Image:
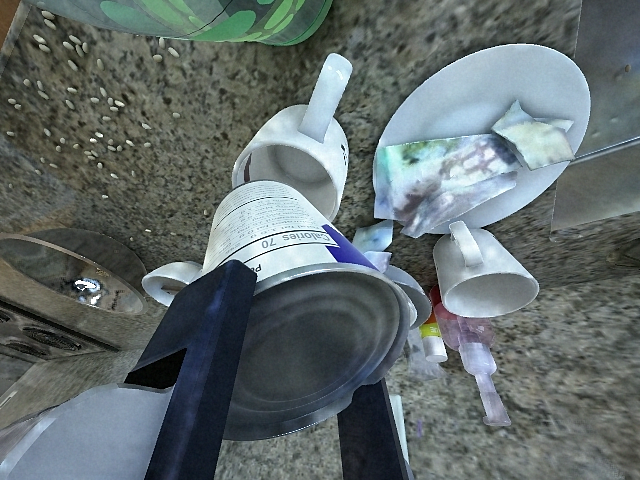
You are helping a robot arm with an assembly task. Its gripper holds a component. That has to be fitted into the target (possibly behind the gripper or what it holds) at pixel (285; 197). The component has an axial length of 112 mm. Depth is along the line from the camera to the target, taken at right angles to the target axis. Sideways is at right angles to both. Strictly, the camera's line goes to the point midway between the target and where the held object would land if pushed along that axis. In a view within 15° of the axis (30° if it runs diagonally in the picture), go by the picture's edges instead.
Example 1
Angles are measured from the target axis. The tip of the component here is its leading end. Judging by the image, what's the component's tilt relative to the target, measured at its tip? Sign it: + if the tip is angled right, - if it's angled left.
-16°
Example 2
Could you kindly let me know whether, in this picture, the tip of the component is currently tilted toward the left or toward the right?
The tip is tilted toward the left.
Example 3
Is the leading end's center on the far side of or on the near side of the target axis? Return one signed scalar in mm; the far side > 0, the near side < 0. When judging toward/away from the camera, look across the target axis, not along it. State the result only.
14.3
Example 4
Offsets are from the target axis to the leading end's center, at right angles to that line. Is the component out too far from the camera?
Yes
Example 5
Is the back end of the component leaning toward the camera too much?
Yes
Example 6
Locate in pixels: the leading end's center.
(267, 229)
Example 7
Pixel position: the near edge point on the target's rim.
(306, 152)
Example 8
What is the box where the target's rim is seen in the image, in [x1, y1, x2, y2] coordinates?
[235, 144, 335, 235]
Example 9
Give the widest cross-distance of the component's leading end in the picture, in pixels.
103 px
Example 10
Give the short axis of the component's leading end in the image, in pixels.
92 px
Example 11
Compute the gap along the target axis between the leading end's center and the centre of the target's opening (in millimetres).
28.2 mm
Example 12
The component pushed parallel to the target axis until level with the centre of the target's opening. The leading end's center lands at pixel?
(277, 208)
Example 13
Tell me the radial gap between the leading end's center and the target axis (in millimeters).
14.5 mm
